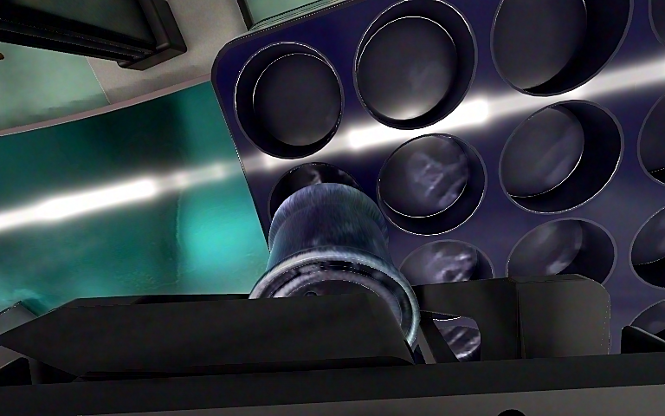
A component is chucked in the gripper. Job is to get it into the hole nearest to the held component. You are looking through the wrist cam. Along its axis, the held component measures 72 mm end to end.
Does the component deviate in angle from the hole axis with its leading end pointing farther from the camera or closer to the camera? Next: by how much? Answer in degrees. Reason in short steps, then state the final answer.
Leading end at [328, 234]
50 mm back along its center line: [330, 290]
If it were straight, that would be at [316, 279]
The difference has a component of 7.3 px farther from the camera
At about 1.82 px/mm, that's 7.3 / 1.82 = 4.0 mm
Its tail end leans asin(4.0 / 50) = 5° that way, so its leading end points closer to the camera
Answer: Closer, 5 degrees
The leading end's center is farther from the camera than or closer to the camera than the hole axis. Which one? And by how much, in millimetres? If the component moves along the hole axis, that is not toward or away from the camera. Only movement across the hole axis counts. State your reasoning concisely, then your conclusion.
Leading end at [328, 234], hole at [317, 211]
Gap along the axis ≈ 41.9 mm
Pushed straight in, it lands at [334, 211]
Its miss has a component of 5.3 px closer to the camera
Scale that way ≈ 1.24 px/mm
Offset = 5.3 / 1.24 = 4.3 mm
Answer: Closer, 4.3 mm
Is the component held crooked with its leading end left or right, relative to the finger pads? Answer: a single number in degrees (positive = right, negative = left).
0
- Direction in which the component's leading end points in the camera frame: [-0.03, -0.45, 0.89]
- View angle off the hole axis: 22 degrees
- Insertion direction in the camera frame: [0.10, -0.33, 0.94]
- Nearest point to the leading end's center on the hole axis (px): [307, 234]
